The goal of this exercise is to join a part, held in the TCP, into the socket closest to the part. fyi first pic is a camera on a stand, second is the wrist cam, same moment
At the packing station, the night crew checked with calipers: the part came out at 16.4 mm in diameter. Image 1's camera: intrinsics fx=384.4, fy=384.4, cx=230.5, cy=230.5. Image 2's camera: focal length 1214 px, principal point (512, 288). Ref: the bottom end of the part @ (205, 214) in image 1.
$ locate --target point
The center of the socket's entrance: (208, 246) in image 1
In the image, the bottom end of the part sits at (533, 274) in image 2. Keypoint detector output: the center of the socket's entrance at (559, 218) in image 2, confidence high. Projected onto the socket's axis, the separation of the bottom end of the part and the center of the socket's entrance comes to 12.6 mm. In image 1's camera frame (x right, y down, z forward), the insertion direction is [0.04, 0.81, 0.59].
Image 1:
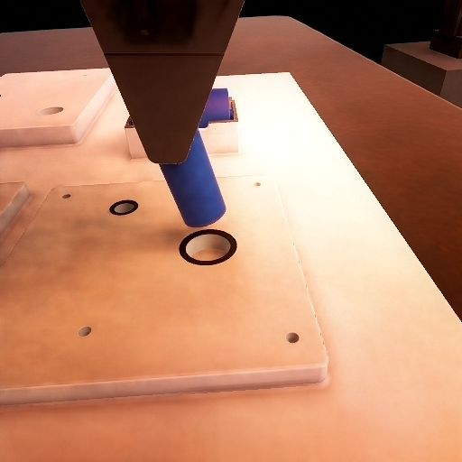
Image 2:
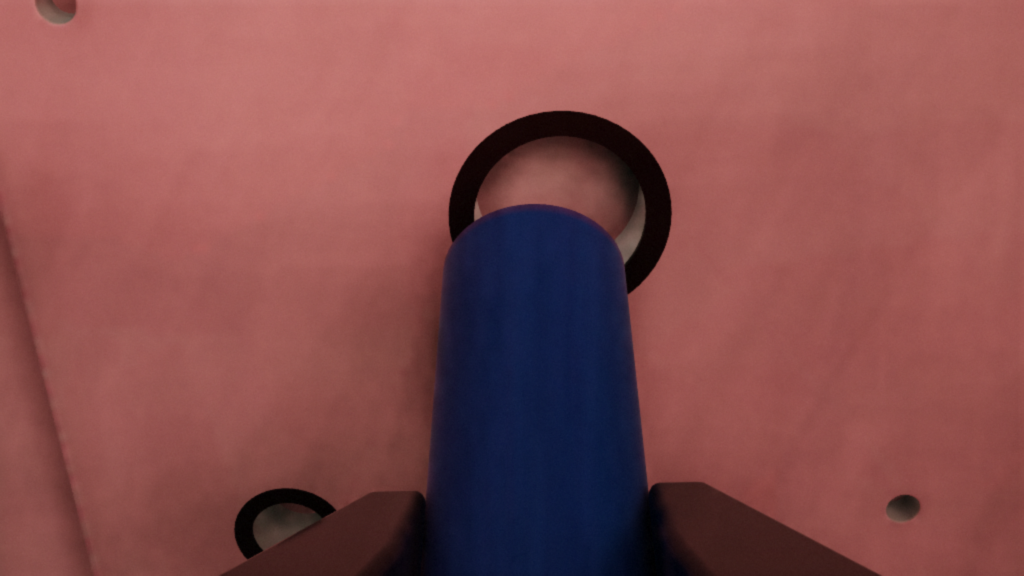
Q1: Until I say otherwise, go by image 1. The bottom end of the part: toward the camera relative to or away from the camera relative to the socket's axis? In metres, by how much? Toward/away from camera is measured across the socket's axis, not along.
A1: Away, 0.0028 m
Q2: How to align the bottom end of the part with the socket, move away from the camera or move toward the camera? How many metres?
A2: Toward, 0.0028 m
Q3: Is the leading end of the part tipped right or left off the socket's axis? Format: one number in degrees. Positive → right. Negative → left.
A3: 14
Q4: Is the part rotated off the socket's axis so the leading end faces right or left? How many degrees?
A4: Right, 14°
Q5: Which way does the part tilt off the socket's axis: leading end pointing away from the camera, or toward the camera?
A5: Toward
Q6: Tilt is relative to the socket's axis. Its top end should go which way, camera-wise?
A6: Toward the camera.
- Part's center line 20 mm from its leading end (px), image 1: (186, 167)
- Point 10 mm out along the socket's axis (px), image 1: (206, 224)
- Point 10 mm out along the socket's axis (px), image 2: (563, 260)
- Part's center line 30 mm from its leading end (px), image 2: (537, 540)
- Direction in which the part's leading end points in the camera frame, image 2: [0.00, -0.64, 0.77]
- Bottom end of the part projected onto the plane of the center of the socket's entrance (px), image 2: (532, 219)
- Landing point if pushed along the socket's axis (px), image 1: (207, 241)
